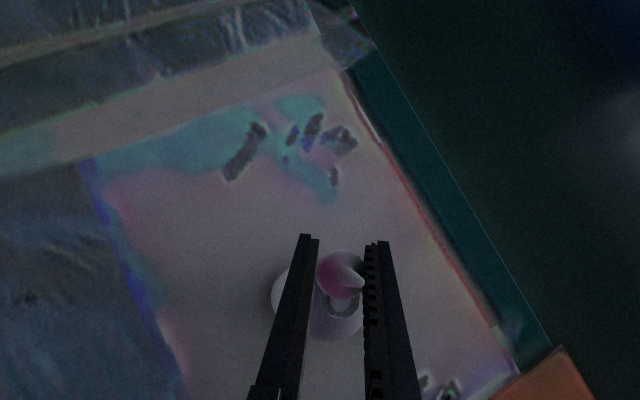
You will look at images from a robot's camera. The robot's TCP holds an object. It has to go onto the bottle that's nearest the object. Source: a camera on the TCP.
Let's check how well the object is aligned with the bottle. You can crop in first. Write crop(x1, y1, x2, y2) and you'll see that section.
crop(270, 200, 430, 360)
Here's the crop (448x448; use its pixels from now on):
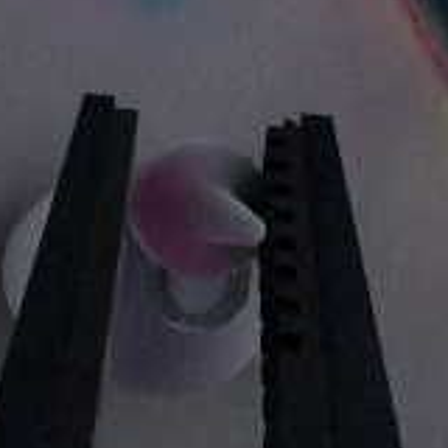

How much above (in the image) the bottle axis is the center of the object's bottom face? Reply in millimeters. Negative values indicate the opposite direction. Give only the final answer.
8.8

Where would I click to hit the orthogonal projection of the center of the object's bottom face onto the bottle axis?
(210, 277)

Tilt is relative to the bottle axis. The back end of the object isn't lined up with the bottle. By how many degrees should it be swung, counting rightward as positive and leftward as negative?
+5°

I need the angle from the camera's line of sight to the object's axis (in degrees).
9

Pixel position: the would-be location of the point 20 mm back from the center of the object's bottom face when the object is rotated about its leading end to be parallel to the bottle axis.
(232, 190)

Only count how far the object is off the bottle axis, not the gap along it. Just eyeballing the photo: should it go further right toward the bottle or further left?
It should go further right.

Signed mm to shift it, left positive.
-2.4 mm

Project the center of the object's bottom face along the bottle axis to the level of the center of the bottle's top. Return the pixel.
(185, 206)

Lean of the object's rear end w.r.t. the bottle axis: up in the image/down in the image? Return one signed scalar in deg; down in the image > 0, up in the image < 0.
8

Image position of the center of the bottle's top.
(204, 277)

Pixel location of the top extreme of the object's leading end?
(191, 137)

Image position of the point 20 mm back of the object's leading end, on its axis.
(218, 216)

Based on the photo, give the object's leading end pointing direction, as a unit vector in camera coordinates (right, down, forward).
[-0.10, 0.14, 0.99]

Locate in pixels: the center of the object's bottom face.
(190, 204)
